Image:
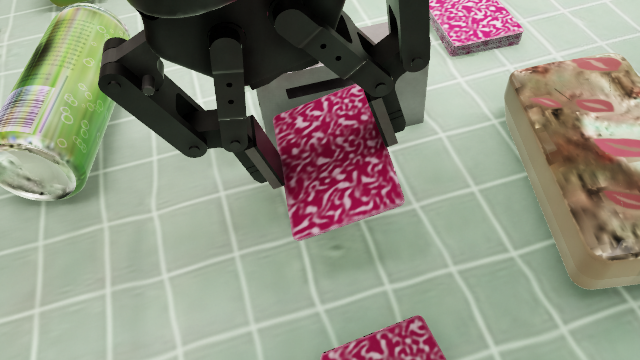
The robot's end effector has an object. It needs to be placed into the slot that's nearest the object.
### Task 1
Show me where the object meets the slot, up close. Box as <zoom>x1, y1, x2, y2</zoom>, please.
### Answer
<zoom>180, 30, 440, 290</zoom>
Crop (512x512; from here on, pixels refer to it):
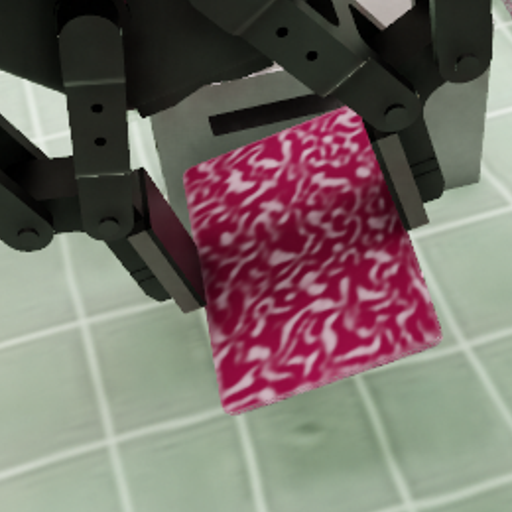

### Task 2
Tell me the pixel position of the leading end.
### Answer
(272, 135)

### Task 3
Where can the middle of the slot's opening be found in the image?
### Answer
(310, 104)

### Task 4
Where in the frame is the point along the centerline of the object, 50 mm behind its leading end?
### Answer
(304, 262)

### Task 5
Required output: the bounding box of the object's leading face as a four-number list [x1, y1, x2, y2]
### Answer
[184, 98, 361, 171]

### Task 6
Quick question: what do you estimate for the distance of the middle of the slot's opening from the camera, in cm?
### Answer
32.2 cm

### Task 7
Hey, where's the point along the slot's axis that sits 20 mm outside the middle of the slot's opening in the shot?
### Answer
(328, 146)

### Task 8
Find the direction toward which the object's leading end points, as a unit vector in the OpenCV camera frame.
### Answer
[-0.17, -0.77, 0.62]

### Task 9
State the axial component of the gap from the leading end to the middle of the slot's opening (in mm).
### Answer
12.5 mm

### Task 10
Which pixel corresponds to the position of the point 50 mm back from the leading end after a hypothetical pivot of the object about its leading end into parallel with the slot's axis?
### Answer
(316, 255)

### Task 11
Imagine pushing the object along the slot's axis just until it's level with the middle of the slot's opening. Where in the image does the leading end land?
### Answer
(262, 108)

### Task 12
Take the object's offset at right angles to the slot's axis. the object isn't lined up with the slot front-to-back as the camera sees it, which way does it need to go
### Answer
back, away from the camera

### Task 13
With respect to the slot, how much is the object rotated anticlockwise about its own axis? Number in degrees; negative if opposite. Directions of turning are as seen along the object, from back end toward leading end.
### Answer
15

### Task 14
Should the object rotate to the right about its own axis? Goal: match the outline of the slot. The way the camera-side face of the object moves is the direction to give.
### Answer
yes

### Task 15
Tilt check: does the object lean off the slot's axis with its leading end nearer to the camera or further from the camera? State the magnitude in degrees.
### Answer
nearer, 1 degree

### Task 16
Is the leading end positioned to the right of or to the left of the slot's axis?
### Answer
left

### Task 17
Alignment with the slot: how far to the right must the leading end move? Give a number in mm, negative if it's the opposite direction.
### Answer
14.1

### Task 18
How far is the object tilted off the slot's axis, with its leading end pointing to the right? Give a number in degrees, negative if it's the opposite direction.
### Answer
4
